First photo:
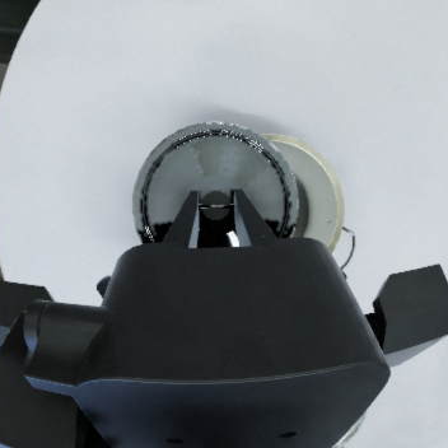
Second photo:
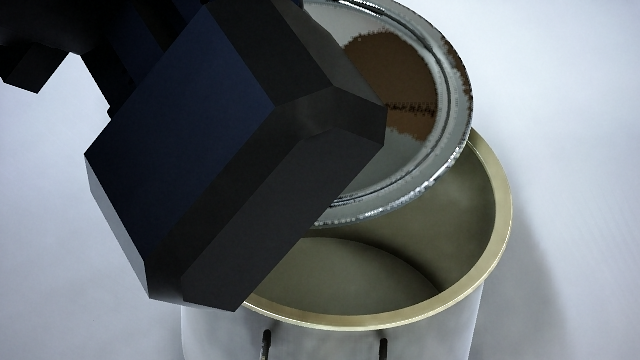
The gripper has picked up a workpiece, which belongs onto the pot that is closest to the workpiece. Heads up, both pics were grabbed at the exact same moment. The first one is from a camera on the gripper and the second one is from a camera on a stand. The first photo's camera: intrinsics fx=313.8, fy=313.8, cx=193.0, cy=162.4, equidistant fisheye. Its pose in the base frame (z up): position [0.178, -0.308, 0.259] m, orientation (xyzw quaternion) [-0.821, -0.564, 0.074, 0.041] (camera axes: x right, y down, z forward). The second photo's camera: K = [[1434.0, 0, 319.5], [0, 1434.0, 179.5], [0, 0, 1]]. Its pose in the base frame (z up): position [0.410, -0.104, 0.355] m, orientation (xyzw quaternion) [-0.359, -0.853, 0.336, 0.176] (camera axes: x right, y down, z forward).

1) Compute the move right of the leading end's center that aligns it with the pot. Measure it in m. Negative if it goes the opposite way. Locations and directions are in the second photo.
0.0127
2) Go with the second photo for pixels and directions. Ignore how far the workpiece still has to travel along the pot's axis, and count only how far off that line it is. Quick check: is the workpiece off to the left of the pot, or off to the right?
It's off to the left.
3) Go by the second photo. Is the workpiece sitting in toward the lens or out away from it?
out
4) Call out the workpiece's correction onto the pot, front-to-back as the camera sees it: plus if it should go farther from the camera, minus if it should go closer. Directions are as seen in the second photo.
-31.5 mm
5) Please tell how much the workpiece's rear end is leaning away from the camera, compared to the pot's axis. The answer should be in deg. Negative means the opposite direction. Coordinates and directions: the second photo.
-3
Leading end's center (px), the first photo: [215, 205]
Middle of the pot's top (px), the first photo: [270, 212]
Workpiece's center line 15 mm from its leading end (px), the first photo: [216, 206]
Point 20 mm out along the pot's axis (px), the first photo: [277, 212]
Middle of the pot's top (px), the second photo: [338, 190]
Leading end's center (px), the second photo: [301, 98]
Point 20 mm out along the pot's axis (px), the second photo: [343, 138]
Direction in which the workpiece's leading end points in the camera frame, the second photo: [-0.02, 0.66, 0.75]
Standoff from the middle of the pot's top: 0.0047 m
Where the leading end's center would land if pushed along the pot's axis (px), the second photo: [300, 110]
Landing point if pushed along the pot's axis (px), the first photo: [215, 205]
